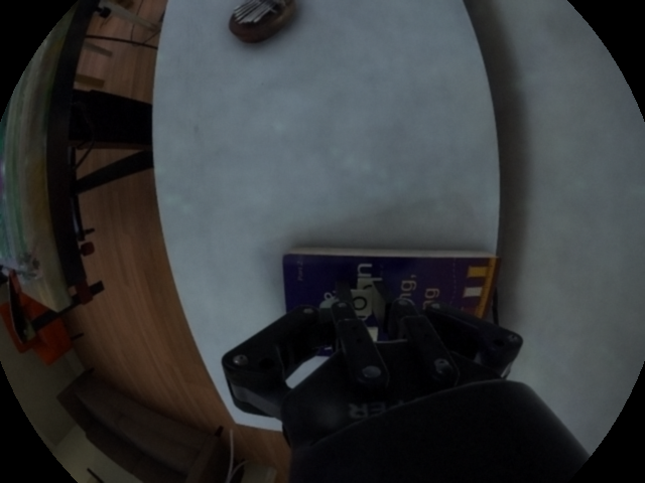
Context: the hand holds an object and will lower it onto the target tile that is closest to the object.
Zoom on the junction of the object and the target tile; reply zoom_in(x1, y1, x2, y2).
zoom_in(300, 260, 410, 370)
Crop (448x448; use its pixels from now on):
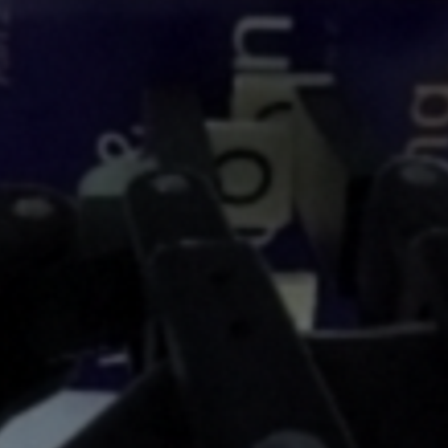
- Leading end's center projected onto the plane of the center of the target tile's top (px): [234, 141]
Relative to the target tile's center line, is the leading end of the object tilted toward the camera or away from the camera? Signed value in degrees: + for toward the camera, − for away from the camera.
-15
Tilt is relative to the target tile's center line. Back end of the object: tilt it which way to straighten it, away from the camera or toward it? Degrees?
Away from the camera, 15°
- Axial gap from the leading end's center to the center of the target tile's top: 12 mm
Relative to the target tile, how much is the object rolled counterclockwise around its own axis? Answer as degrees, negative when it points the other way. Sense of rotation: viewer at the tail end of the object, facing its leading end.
0
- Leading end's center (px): [236, 172]
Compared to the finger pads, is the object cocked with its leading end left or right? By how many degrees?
Unclear from this view: probably between 28° left and 12° right. I'd look again from closer, or from another side.
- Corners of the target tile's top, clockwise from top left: [235, 79], [337, 81], [328, 170], [230, 169]
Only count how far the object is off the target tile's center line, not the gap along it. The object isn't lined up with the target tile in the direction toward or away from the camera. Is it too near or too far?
Too far
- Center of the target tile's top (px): [283, 126]
